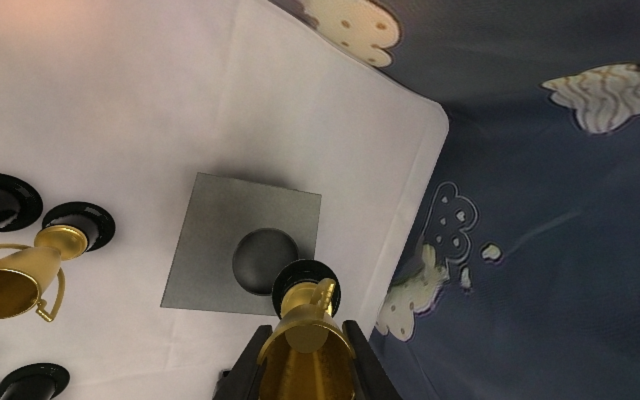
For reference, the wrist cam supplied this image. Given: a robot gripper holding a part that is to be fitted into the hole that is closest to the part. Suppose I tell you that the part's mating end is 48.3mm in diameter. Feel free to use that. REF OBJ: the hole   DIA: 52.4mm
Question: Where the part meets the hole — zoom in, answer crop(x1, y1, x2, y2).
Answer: crop(200, 160, 440, 400)
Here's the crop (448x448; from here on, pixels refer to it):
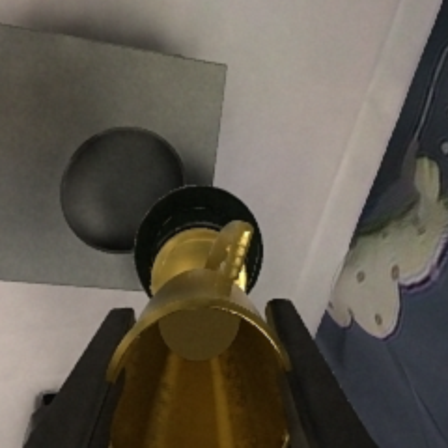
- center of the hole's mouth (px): [125, 188]
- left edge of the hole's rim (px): [60, 188]
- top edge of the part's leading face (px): [199, 184]
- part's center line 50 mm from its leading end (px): [199, 299]
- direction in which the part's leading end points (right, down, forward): [-0.06, 0.14, 0.99]
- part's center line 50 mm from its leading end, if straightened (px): [232, 276]
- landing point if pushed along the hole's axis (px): [189, 243]
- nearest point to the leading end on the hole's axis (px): [126, 188]

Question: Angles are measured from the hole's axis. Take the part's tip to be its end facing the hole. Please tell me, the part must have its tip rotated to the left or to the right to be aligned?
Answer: To the left.

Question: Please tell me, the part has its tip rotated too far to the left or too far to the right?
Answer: Too far to the right.

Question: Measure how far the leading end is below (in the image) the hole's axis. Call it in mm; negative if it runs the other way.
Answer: 22.6

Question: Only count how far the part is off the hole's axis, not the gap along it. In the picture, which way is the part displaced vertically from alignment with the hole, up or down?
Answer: Down

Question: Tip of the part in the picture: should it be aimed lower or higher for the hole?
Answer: lower
